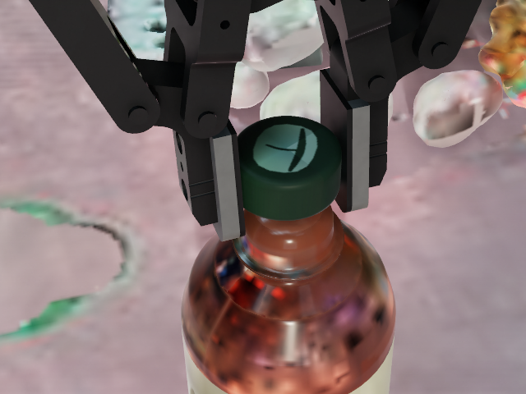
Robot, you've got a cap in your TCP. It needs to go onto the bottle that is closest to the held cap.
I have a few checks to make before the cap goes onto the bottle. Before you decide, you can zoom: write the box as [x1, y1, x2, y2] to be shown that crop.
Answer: [210, 100, 360, 250]
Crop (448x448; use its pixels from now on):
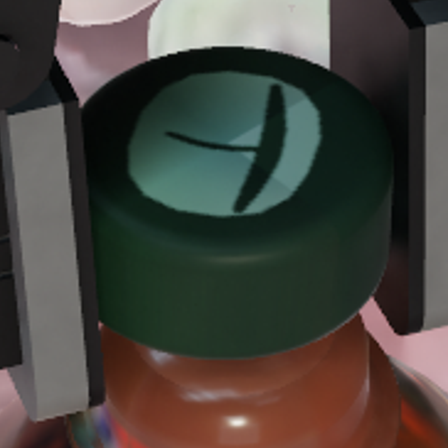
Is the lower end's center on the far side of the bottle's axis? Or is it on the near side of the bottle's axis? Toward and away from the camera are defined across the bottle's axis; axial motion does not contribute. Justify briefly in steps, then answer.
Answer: Lower end at (222, 258), bottle at (234, 309)
Gap along the axis ≈ 1.8 mm
Pushed straight on, it lands at (222, 270)
Its miss has a component of 38.8 px to the far side
Scale that way ≈ 7.83 px/mm
Offset = 38.8 / 7.83 = 5.0 mm
So: Far side
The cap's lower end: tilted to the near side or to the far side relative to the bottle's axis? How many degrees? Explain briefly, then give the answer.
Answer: Lower end at (222, 258)
10 mm back along its center line: (222, 183)
If it were straight, that would be at (223, 187)
The difference has a component of 3.2 px to the far side
At about 7.79 px/mm, that's 3.2 / 7.79 = 0.4 mm
Its top leans asin(0.4 / 10) = 2° that way, so its lower end points to the near side
So: Near side, 2 degrees
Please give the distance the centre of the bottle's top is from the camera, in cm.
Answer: 38.8 cm
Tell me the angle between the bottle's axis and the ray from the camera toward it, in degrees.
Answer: 41 degrees
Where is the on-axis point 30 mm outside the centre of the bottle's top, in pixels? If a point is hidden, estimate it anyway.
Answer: (237, 89)
